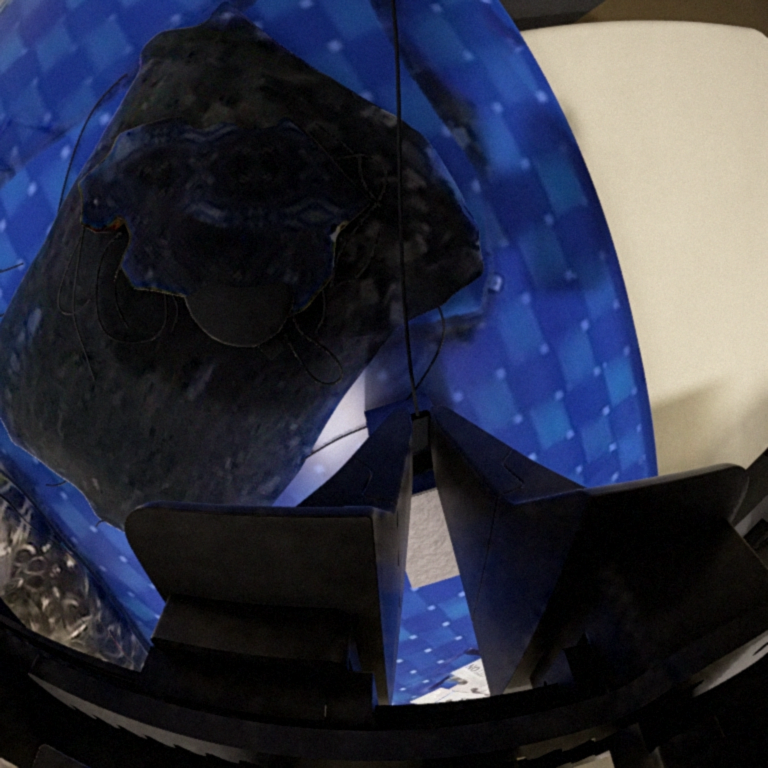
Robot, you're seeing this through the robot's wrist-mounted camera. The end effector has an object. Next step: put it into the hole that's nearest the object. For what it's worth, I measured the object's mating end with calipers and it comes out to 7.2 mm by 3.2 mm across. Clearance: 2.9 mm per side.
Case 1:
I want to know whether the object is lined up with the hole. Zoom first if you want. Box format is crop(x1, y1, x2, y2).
crop(320, 320, 490, 490)
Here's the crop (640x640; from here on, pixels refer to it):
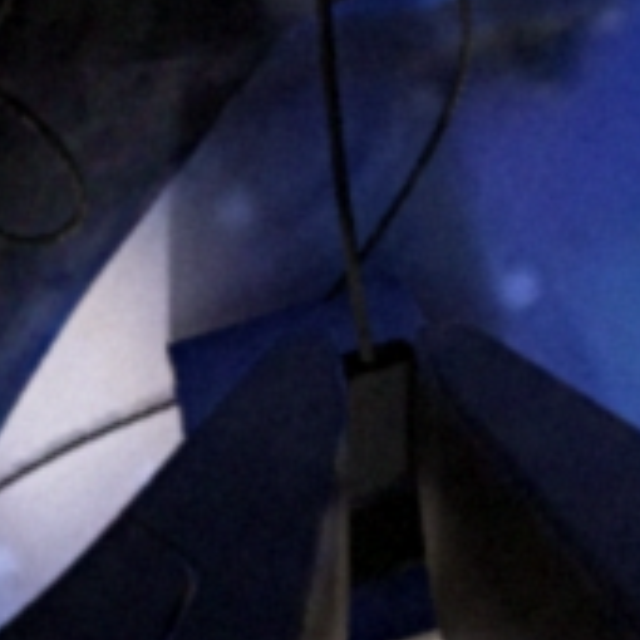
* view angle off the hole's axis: 56 deg
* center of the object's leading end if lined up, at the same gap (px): (376, 482)
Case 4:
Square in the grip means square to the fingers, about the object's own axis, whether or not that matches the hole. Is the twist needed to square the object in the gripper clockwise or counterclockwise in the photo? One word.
clockwise
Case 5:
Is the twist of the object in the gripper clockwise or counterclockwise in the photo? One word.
counterclockwise
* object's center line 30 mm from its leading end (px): (380, 107)
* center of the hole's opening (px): (389, 531)
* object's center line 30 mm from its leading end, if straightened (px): (279, 113)
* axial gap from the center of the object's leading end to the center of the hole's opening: 5 mm
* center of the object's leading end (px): (378, 480)
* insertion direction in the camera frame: [0.26, 0.89, 0.37]
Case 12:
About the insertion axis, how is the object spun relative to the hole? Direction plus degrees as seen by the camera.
CCW 18°
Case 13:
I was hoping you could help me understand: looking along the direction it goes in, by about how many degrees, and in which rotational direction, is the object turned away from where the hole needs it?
18° counterclockwise
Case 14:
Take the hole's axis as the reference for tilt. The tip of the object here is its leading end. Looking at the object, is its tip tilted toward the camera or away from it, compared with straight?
away
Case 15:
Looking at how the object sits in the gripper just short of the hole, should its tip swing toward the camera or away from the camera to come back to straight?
Its tip should swing 4° toward the camera.
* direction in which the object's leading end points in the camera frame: [0.04, 0.90, 0.43]
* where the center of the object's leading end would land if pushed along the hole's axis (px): (391, 529)
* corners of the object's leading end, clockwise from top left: (327, 483), (406, 457), (428, 477), (348, 504)
